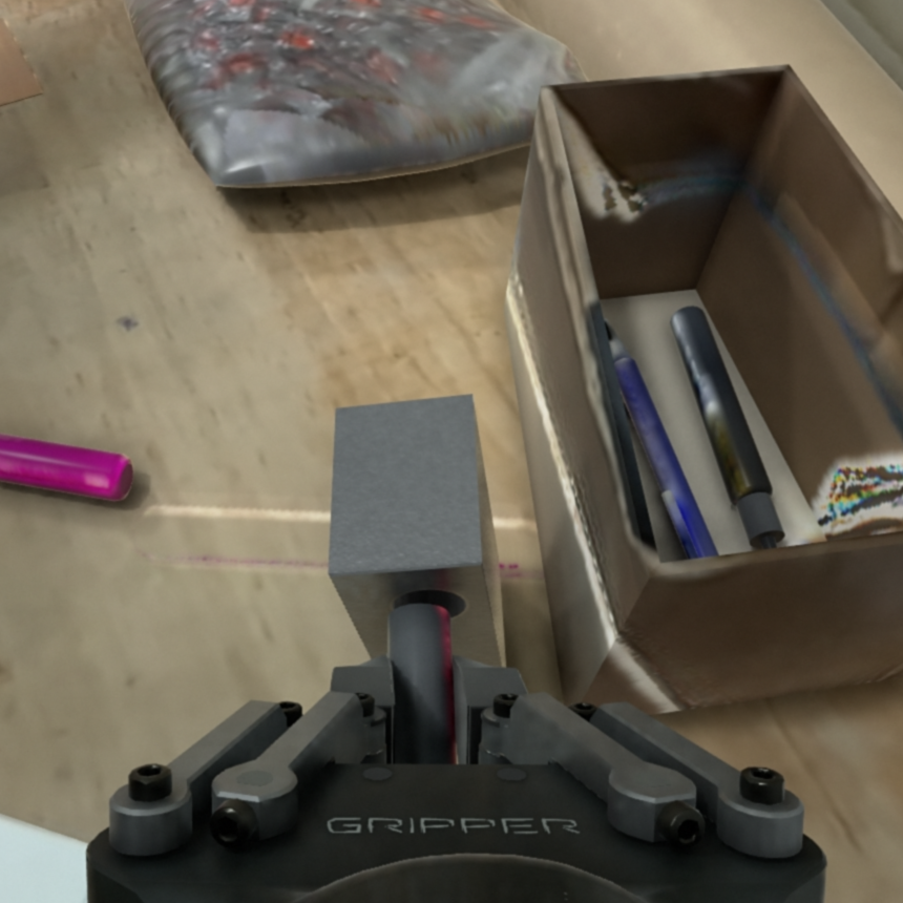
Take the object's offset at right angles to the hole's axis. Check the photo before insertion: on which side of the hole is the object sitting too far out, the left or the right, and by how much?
The left, 2.5 mm

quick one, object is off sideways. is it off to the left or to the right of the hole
to the left
